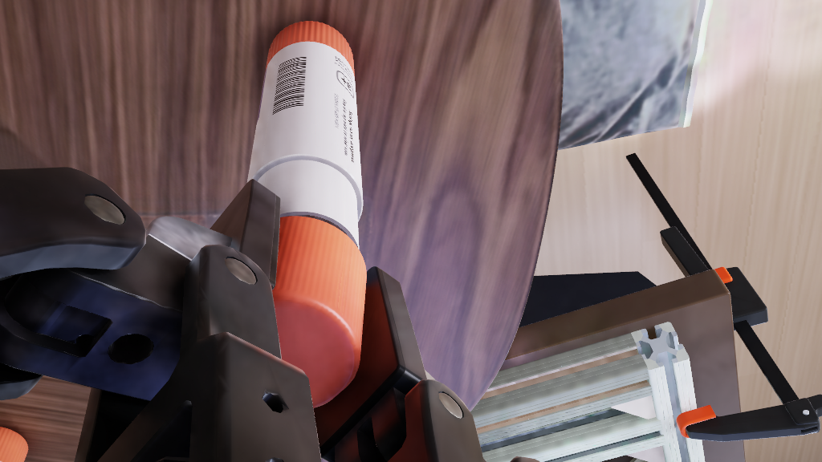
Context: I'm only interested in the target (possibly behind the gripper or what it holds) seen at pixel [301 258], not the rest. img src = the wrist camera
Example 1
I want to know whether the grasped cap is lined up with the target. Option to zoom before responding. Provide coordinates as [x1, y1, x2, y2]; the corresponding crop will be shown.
[140, 180, 420, 460]
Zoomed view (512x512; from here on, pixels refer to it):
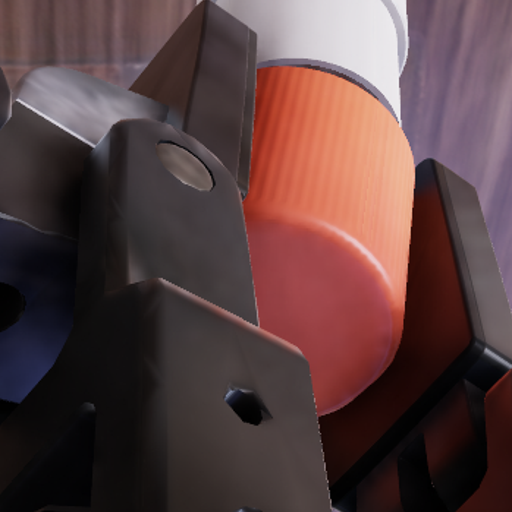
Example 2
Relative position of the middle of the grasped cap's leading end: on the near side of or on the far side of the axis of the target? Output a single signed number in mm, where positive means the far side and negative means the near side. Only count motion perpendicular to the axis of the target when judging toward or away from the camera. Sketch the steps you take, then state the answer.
Leading end at x=291, y=171, target at x=296, y=142
Gap along the axis ≈ 5.6 mm
Pushed straight on, it lands at x=293, y=138
Its miss has a component of 3.8 px to the near side
Scale that way ≈ 6.85 px/mm
Offset = 3.8 / 6.85 = 0.6 mm
Answer: -0.6
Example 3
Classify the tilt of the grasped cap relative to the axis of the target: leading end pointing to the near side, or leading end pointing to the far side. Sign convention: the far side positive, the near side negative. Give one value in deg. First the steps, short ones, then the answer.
If it were straight, the grasped cap would be seen about 41° from end-on
It's seen about 35° from end-on
Its back end leans 41 - 35 = 6° to the near side, so its leading end points to the far side
Answer: 6
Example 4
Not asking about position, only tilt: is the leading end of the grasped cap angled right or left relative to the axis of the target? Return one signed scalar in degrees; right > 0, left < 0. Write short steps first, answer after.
Leading end at x=291, y=171
20 mm back along its center line: x=267, y=288
If it were straight, that would be at x=285, y=304
The difference has a component of 18.3 px left
At about 10.47 px/mm, that's 18.3 / 10.47 = 1.7 mm
Its back end leans asin(1.7 / 20) = 5° that way, so its leading end points right
Answer: 5
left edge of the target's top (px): x=188, y=138
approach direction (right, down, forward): [-0.09, -0.60, 0.79]
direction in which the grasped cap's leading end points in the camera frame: [-0.02, -0.51, 0.86]
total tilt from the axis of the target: 8°
